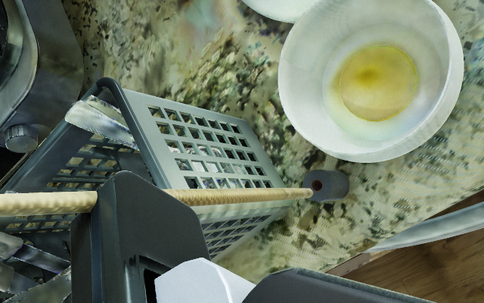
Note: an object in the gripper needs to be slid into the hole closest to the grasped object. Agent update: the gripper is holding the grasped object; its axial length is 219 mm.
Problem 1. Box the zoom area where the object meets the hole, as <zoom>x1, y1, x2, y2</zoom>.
<zoom>270, 130, 370, 230</zoom>
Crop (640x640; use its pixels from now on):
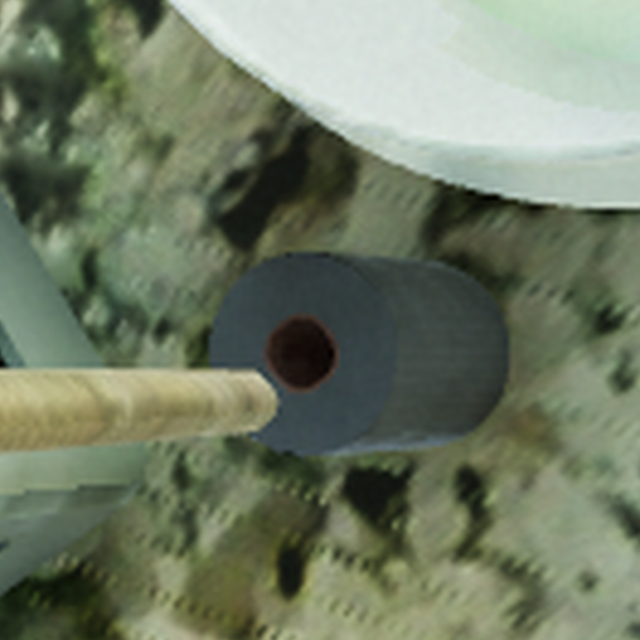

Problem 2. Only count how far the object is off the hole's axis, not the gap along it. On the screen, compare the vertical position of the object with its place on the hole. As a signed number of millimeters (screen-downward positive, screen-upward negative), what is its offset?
+4.6 mm

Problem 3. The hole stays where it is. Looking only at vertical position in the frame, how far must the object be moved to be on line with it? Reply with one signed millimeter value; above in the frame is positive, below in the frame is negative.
+4.6 mm

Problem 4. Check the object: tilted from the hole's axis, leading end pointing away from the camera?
yes

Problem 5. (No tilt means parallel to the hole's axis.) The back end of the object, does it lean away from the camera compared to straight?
No

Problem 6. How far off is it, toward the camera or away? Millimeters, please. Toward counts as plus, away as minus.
+7.5 mm

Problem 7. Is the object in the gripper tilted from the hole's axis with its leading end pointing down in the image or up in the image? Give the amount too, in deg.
0 deg
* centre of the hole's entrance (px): (301, 353)
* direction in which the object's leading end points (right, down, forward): [0.34, 0.08, 0.94]
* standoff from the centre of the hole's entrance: 30.2 mm
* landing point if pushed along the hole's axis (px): (372, 397)
